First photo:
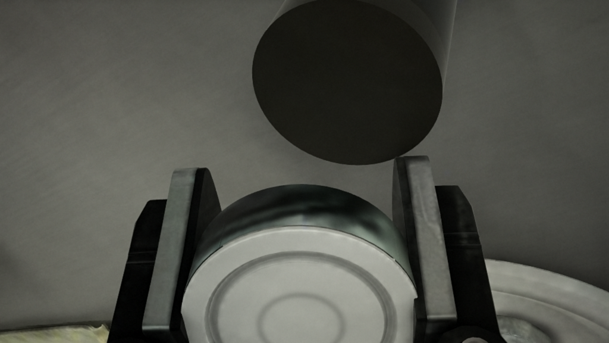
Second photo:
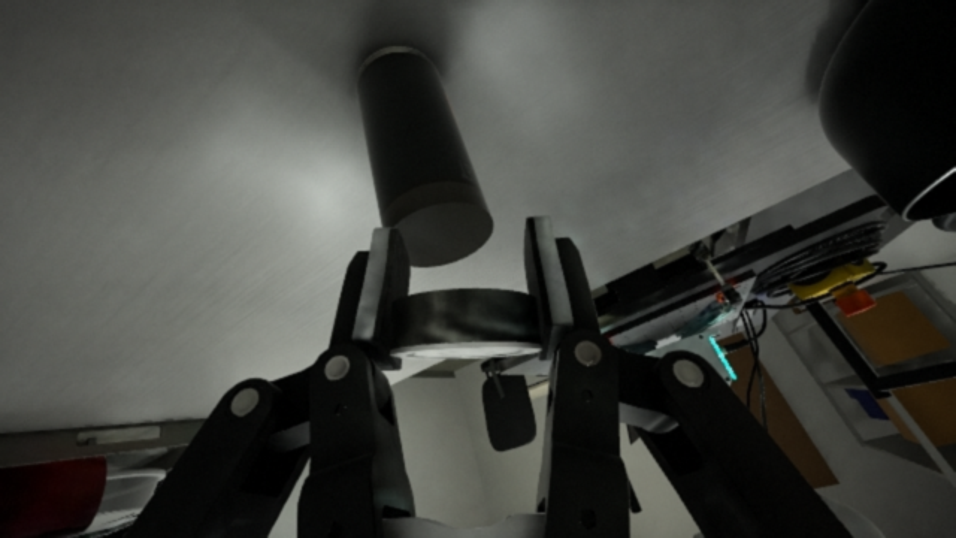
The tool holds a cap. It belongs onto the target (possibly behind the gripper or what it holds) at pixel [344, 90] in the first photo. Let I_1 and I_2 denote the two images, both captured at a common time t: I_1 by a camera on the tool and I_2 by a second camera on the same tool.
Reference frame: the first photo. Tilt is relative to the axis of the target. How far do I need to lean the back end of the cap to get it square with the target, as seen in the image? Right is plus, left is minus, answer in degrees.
-10°

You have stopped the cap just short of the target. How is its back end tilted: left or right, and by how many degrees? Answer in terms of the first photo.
Right, 10°

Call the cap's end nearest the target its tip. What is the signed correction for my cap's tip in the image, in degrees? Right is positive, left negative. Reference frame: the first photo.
10°

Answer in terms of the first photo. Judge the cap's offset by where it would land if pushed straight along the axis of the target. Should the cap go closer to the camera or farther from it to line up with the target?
Closer

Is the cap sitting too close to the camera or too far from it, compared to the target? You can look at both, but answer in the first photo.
Too far

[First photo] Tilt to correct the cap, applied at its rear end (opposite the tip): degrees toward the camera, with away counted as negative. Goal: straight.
-14°

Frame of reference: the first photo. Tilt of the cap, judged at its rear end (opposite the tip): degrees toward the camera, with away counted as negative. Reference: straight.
14°
